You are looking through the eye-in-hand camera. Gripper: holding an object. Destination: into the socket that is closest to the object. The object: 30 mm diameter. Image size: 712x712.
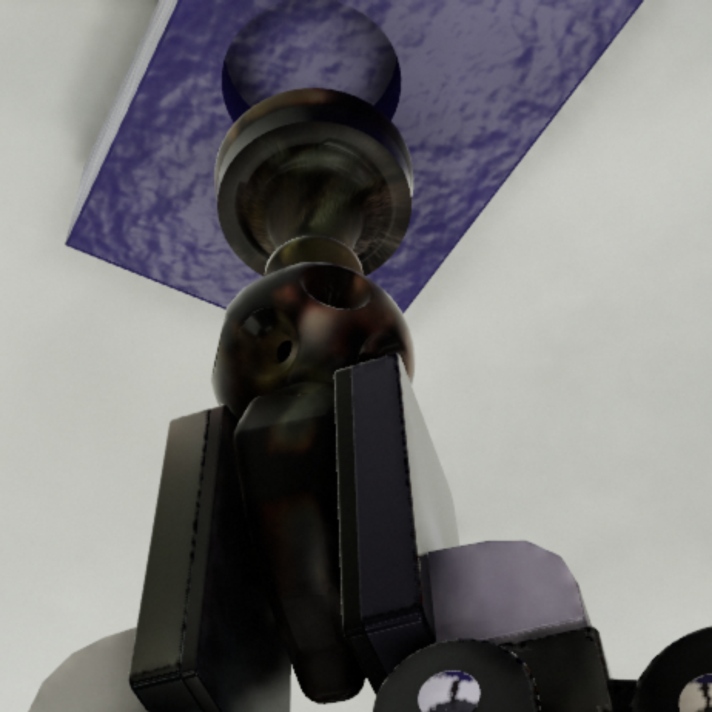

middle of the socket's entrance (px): (311, 86)
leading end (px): (314, 176)
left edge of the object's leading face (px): (215, 177)
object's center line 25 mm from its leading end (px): (314, 273)
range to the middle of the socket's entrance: 20.1 cm
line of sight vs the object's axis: 31°
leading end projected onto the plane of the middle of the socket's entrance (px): (312, 75)
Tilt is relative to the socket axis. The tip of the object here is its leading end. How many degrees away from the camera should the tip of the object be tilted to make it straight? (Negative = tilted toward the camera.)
-2°
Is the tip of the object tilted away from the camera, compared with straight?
Yes
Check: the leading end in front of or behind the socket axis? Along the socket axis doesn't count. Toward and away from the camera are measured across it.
in front
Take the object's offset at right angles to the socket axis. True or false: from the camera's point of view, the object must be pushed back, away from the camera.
True
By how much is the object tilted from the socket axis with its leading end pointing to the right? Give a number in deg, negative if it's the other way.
0
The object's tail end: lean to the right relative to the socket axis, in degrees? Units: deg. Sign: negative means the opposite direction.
0
